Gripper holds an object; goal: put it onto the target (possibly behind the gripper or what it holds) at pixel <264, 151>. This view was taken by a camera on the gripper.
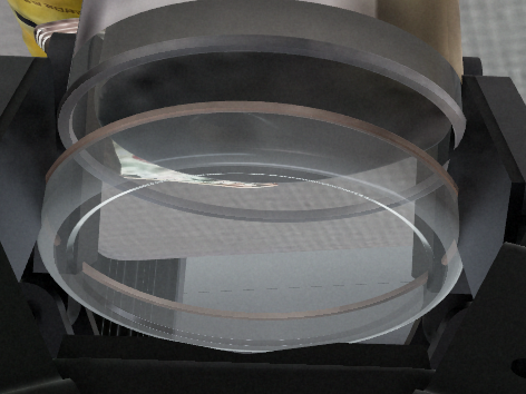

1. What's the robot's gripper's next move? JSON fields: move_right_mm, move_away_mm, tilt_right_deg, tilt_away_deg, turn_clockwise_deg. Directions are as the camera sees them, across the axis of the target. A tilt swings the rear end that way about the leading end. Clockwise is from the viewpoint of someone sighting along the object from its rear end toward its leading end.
{"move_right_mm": 1.1, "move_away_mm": -10.6, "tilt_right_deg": 0, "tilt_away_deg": 8, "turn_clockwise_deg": 0}
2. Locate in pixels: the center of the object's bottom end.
(254, 223)
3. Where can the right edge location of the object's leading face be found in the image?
(463, 233)
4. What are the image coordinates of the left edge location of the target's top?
(56, 141)
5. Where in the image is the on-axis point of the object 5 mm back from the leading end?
(252, 253)
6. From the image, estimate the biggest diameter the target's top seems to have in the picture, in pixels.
414 px
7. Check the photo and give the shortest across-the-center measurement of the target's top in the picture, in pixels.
178 px
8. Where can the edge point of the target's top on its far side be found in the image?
(260, 225)
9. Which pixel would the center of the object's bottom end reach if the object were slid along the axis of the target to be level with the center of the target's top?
(256, 180)
